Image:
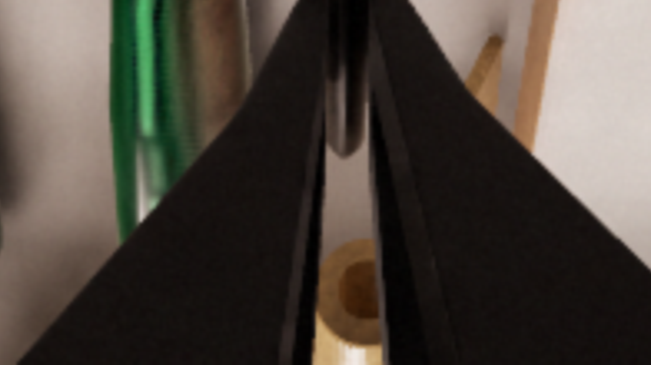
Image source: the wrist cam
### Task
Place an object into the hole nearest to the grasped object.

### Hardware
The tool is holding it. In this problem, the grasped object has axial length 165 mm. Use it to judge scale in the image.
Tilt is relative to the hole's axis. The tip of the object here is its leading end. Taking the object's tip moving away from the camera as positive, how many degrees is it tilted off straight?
6°
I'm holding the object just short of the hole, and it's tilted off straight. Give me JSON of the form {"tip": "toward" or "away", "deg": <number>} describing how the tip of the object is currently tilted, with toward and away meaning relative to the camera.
{"tip": "away", "deg": 6}
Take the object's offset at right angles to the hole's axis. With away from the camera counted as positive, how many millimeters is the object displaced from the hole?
6.8 mm
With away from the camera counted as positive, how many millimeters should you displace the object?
-6.8 mm
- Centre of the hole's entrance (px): [367, 288]
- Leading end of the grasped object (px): [344, 154]
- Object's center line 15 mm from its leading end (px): [346, 91]
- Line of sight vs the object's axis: 35°
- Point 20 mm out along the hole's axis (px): [371, 201]
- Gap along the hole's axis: 21.9 mm
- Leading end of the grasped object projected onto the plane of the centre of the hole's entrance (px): [343, 248]
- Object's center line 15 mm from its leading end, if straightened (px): [346, 82]
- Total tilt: 6°
